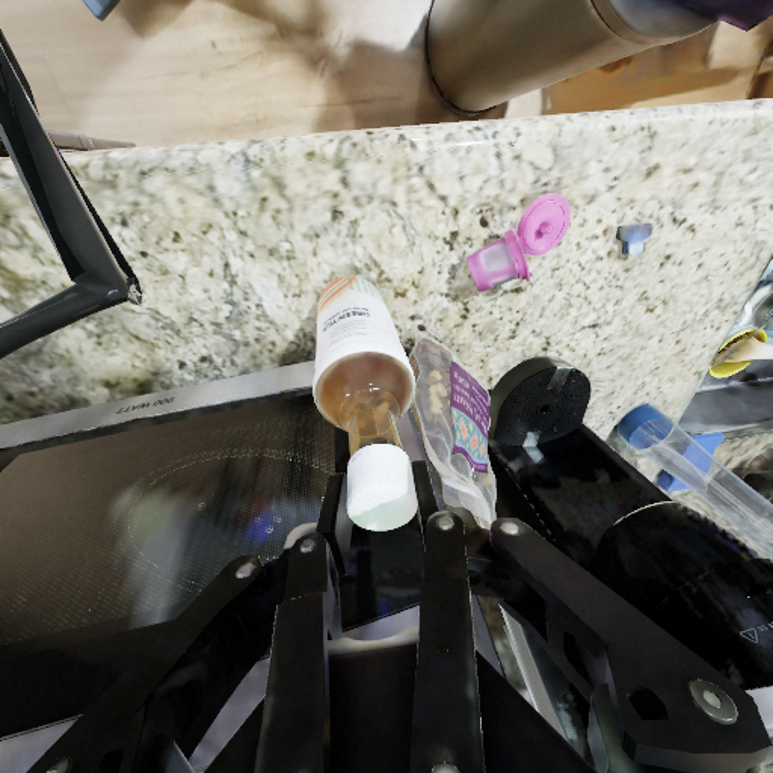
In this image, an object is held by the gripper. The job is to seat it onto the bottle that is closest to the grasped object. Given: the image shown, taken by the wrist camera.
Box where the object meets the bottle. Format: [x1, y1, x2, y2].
[290, 380, 450, 540]
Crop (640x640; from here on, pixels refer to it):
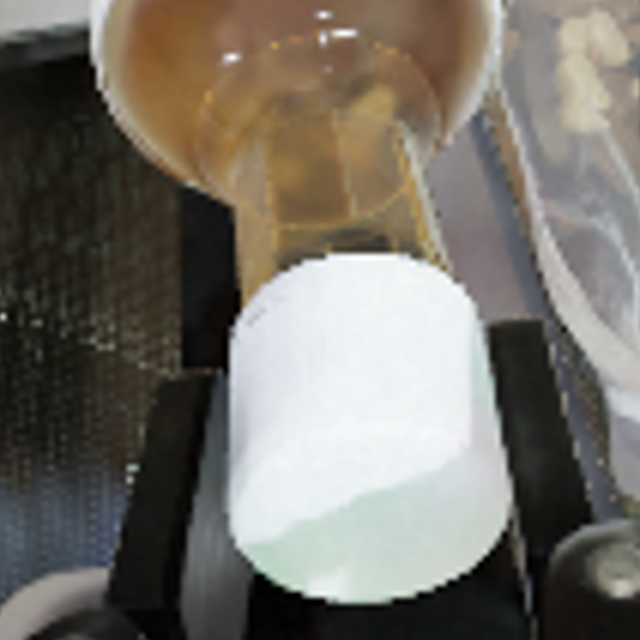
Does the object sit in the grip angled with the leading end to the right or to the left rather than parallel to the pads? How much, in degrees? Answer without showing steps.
0°
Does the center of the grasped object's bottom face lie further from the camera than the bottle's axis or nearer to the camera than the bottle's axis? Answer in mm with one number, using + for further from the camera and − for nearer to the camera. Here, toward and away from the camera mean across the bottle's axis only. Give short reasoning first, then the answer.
Leading end at (356, 345), bottle at (350, 298)
Gap along the axis ≈ 3.9 mm
Pushed straight on, it lands at (352, 321)
Its miss has a component of 22.9 px further from the camera
Scale that way ≈ 5.77 px/mm
Offset = 22.9 / 5.77 = 4.0 mm
Answer: 4.0
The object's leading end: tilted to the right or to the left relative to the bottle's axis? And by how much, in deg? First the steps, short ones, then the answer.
Leading end at (356, 345)
20 mm back along its center line: (363, 489)
If it were straight, that would be at (382, 486)
The difference has a component of 19.0 px to the left
At about 9.38 px/mm, that's 19.0 / 9.38 = 2.0 mm
Its rear end leans asin(2.0 / 20) = 6° that way, so its leading end points to the right
Answer: right, 6°
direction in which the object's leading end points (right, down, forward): [-0.06, -0.56, 0.82]
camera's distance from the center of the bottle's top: 15.8 cm
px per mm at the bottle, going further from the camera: 5.9
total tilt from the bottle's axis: 6°
